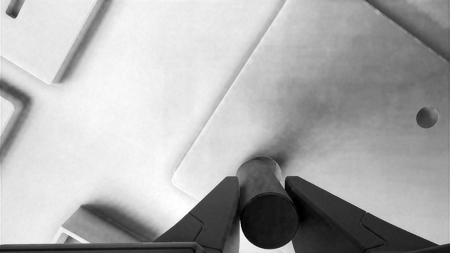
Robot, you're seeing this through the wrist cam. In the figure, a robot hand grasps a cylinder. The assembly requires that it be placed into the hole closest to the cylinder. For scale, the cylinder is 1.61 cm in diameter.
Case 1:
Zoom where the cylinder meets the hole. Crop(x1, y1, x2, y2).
crop(180, 83, 350, 253)
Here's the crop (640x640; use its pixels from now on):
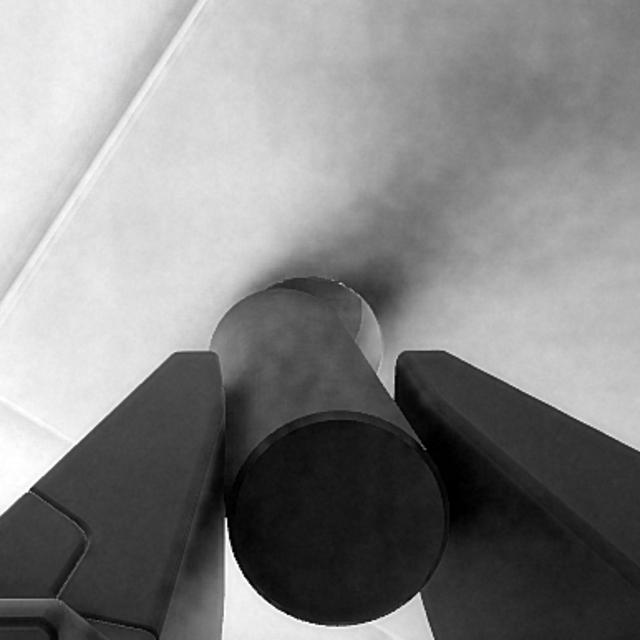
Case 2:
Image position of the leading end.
(280, 358)
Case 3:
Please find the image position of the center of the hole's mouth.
(307, 349)
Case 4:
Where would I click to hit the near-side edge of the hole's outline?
(286, 280)
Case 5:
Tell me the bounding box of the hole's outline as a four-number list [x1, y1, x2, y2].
[234, 277, 381, 417]
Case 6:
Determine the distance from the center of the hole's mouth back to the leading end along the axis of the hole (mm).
2 mm
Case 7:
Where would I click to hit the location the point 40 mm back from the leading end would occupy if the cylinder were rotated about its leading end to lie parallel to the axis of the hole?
(327, 528)
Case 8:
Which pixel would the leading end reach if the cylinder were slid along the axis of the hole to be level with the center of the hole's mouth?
(278, 352)
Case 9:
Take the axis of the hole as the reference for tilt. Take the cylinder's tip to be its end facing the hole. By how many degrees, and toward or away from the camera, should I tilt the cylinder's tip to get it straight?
6 degrees, toward the camera.
